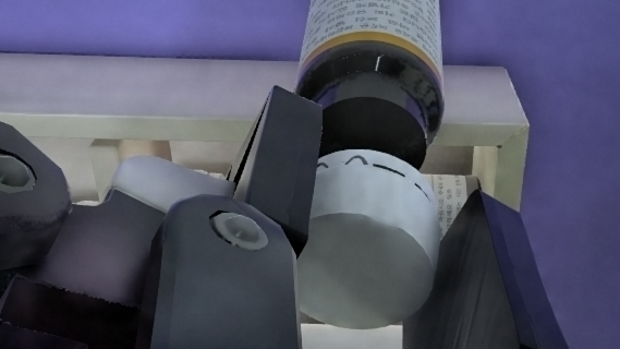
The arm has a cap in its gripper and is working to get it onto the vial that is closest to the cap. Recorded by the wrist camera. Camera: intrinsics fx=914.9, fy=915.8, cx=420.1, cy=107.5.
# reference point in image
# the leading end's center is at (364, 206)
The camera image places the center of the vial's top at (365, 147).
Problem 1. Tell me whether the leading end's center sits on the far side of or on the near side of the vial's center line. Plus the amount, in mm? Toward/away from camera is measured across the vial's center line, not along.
2 mm to the far side

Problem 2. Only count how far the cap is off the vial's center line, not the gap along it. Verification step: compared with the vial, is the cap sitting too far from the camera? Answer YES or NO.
YES

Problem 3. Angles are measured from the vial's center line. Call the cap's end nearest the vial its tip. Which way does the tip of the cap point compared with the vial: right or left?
Right

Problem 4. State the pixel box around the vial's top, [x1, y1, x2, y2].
[305, 96, 426, 194]

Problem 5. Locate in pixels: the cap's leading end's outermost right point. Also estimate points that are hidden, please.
(437, 214)

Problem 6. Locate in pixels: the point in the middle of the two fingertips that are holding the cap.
(369, 210)

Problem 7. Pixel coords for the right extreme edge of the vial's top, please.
(427, 151)

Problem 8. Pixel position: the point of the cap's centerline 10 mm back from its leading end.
(355, 256)

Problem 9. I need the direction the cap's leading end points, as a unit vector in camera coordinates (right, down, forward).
[0.06, -0.57, 0.82]

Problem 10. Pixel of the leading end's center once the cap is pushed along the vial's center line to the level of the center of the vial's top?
(367, 159)

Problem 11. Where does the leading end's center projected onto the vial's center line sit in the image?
(362, 194)

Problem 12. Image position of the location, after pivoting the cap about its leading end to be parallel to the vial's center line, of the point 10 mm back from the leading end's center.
(361, 256)
